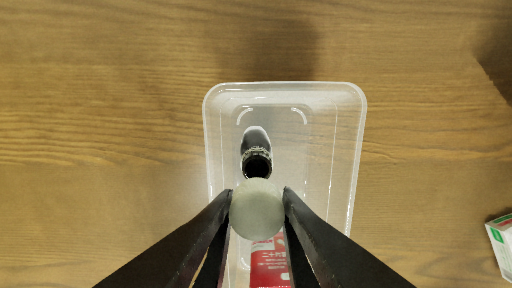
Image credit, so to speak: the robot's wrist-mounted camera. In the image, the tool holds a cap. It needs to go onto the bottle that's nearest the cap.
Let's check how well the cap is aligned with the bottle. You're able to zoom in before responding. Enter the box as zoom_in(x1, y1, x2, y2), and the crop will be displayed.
zoom_in(200, 130, 320, 250)
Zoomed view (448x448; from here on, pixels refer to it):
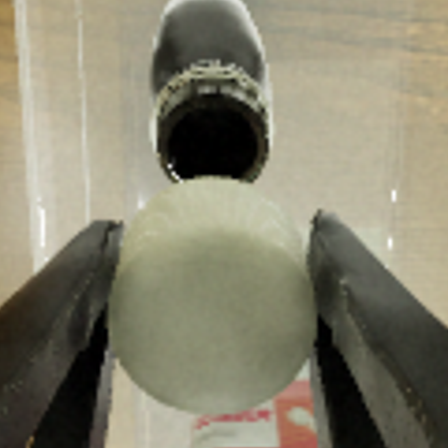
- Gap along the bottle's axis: 33.0 mm

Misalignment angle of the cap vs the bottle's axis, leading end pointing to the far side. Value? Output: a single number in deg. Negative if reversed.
2

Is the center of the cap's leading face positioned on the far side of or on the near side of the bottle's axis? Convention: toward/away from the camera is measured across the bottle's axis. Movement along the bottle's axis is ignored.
Far side

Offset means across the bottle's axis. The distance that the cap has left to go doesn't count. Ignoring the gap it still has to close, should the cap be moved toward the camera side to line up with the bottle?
Yes
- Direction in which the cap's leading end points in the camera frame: [0.01, -0.19, 0.98]
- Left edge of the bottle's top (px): (155,149)
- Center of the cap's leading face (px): (212,263)
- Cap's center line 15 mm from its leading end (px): (212,324)
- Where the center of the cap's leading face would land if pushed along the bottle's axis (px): (211,176)
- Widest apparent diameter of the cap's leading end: 184 px
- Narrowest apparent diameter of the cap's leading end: 167 px
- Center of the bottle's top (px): (212,147)

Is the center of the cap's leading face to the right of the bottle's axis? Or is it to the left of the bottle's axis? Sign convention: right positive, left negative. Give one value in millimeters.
-0.5
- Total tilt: 2°
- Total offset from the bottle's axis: 6.5 mm
